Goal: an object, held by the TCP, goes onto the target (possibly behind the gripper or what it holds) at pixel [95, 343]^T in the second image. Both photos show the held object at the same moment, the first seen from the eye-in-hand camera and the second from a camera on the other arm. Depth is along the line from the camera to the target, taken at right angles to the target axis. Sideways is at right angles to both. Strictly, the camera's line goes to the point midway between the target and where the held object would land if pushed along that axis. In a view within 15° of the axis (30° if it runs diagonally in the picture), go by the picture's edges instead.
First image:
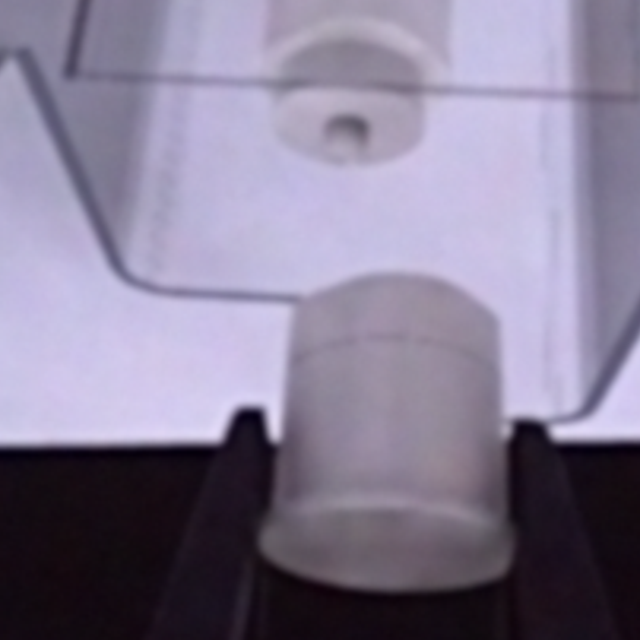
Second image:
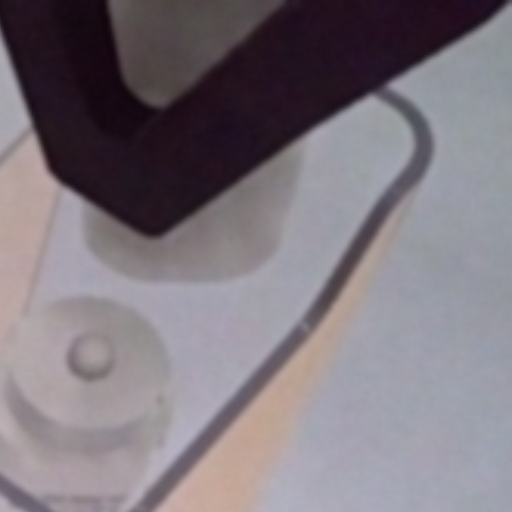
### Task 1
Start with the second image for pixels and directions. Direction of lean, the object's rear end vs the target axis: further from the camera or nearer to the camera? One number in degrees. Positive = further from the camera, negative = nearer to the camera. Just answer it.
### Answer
3.0
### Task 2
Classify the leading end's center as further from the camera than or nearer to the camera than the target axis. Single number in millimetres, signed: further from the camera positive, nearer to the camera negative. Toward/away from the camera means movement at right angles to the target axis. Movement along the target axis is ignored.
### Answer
6
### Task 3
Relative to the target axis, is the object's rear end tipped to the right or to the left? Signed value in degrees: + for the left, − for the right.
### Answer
5.6
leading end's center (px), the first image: (394, 327)
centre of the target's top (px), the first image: (345, 153)
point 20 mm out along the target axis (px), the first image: (334, 305)
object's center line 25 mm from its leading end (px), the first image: (388, 541)
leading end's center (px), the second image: (180, 205)
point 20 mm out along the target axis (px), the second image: (129, 243)
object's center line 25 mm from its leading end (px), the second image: (213, 40)
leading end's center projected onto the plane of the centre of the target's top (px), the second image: (141, 314)
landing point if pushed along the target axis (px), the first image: (402, 163)
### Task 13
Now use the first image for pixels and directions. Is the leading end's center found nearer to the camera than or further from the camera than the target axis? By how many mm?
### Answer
further, 2 mm
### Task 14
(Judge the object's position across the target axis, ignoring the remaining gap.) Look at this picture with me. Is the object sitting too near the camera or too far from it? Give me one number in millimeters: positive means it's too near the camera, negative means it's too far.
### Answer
-2 mm
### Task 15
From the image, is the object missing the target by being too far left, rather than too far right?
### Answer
No
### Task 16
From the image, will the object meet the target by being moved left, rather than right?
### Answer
Yes
